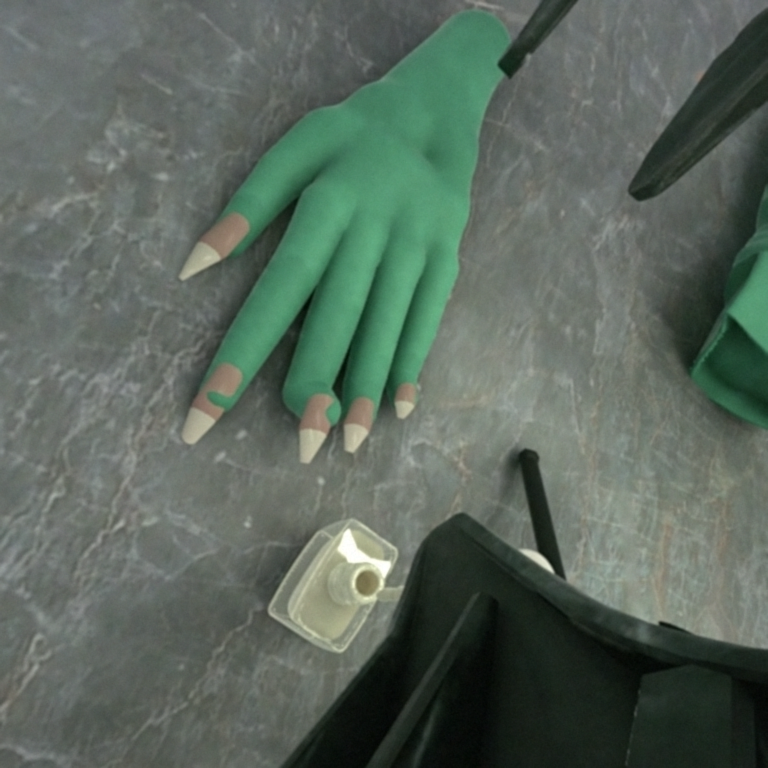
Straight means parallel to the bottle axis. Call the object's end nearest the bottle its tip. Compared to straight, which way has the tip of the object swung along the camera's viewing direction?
Toward the camera

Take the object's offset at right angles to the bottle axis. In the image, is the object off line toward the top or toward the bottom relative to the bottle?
Toward the bottom
